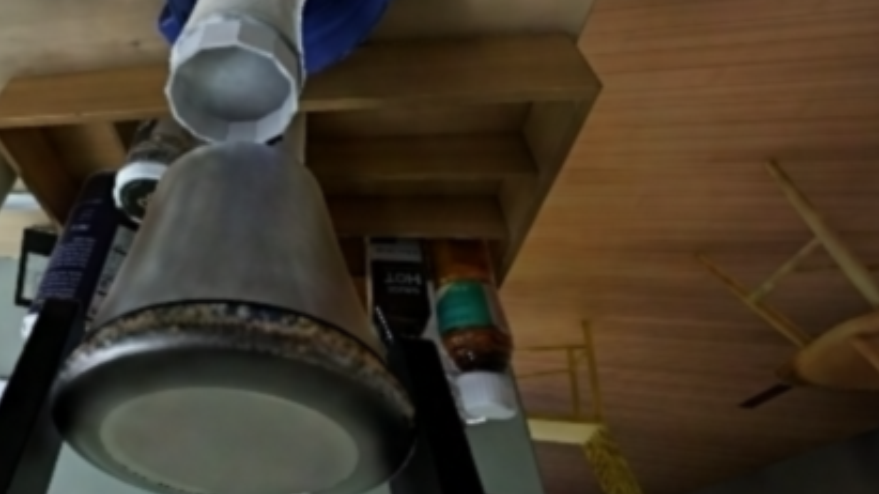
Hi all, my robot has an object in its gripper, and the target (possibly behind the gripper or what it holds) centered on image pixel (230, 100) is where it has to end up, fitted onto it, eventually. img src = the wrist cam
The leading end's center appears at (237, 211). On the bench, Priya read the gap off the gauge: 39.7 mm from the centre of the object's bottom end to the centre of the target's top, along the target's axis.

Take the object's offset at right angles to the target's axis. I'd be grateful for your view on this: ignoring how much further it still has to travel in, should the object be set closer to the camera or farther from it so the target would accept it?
closer

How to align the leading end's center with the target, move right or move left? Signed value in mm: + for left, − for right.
8

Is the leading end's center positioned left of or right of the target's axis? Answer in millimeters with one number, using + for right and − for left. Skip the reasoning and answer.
8

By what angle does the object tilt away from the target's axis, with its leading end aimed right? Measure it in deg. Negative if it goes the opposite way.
-4

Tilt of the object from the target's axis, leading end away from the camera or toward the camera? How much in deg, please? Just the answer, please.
away, 11°

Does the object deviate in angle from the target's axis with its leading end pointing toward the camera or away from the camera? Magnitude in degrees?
away, 11°
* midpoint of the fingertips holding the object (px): (232, 316)
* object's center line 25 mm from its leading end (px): (233, 280)
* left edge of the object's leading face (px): (153, 199)
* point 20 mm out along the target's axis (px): (221, 141)
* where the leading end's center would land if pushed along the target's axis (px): (251, 119)
